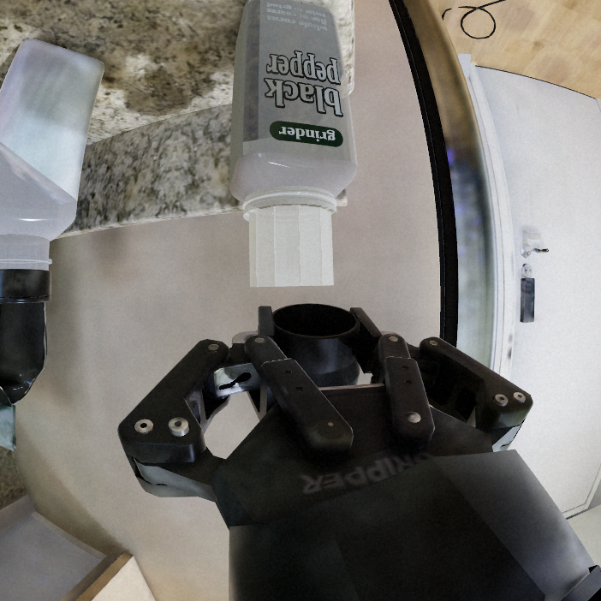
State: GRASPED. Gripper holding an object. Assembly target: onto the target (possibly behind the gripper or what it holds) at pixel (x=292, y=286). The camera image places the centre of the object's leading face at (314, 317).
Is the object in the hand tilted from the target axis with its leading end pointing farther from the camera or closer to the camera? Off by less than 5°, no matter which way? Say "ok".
closer
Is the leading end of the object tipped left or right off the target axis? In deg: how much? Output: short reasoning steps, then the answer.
Leading end at (314, 317)
30 mm back along its center line: (311, 367)
If it were straight, that would be at (314, 374)
The difference has a component of 2.6 px left
At about 1.85 px/mm, that's 2.6 / 1.85 = 1.4 mm
Its back end leans asin(1.4 / 30) = 3° that way, so its leading end points right
Answer: 3° right
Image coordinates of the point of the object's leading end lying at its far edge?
(313, 302)
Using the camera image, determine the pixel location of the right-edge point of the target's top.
(334, 285)
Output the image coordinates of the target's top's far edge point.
(293, 286)
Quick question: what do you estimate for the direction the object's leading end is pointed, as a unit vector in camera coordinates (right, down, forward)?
[0.01, -0.96, -0.29]
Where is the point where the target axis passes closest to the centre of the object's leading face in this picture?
(292, 319)
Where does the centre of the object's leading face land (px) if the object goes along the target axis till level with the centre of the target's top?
(314, 286)
